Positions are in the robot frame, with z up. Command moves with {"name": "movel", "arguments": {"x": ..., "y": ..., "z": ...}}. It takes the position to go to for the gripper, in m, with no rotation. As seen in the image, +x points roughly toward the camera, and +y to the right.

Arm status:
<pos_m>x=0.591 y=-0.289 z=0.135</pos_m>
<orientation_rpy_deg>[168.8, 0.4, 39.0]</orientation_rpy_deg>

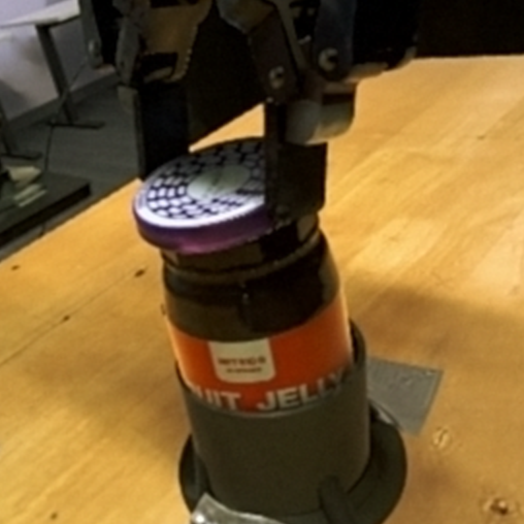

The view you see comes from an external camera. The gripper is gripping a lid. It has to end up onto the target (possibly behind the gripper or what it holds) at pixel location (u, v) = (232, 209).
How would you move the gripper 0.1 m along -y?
{"name": "movel", "arguments": {"x": 0.591, "y": -0.389, "z": 0.135}}
